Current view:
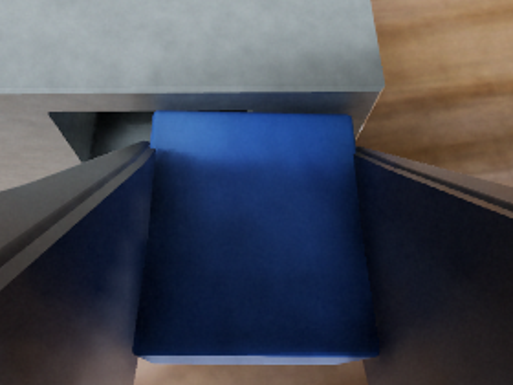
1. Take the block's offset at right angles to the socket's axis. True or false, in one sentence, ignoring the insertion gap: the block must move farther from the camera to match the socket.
True, it must move farther from the camera.
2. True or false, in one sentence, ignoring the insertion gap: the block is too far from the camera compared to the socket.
False, it is not too far from the camera.
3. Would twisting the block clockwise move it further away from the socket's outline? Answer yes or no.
Yes
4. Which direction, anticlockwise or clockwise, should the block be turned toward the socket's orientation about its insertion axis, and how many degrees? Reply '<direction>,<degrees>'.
anticlockwise,2
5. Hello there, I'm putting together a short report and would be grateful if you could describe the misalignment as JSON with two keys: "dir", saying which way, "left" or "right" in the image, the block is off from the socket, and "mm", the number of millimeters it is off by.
{"dir": "right", "mm": 12.8}
